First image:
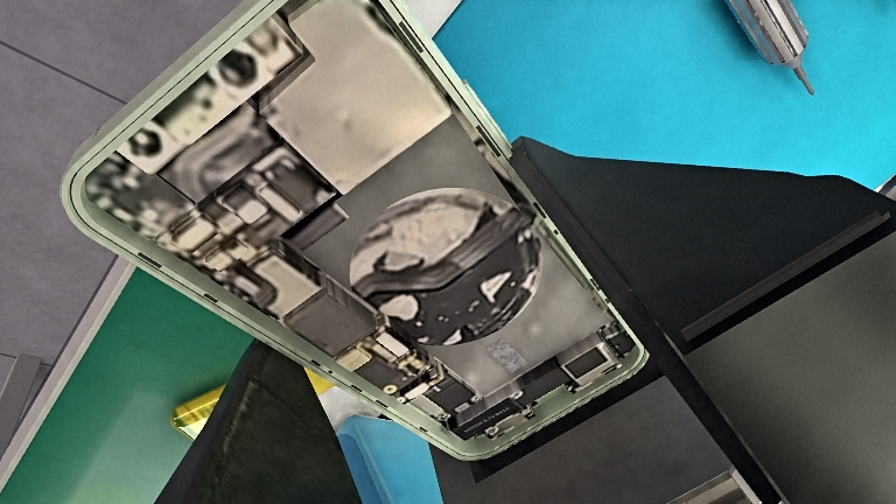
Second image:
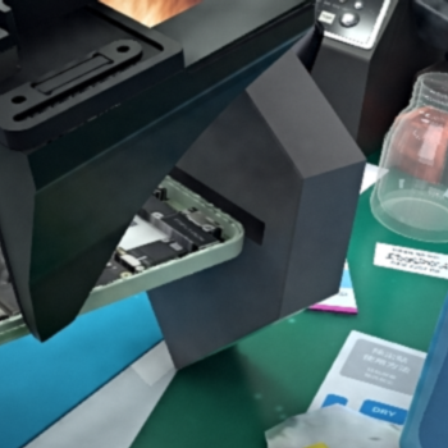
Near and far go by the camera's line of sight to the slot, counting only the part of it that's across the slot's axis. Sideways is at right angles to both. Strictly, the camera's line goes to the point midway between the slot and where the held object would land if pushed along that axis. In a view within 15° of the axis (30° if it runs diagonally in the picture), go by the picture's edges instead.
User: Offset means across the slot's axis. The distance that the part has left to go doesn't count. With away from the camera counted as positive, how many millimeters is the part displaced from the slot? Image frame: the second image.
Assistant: 1.2 mm
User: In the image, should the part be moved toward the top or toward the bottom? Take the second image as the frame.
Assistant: Top
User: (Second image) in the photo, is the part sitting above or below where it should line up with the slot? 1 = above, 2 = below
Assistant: 2
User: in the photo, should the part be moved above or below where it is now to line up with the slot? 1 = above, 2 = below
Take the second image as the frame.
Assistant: 1
